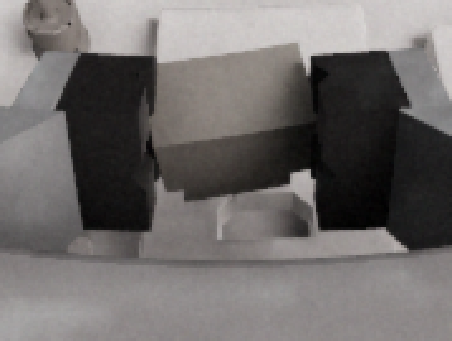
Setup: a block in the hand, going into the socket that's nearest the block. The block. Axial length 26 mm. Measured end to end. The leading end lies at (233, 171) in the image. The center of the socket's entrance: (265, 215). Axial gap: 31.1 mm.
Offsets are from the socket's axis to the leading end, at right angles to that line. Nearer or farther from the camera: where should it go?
farther
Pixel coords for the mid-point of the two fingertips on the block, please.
(234, 95)
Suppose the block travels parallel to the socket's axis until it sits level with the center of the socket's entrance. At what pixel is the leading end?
(240, 230)
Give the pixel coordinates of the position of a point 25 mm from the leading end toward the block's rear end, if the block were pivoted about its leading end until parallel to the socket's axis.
(225, 96)
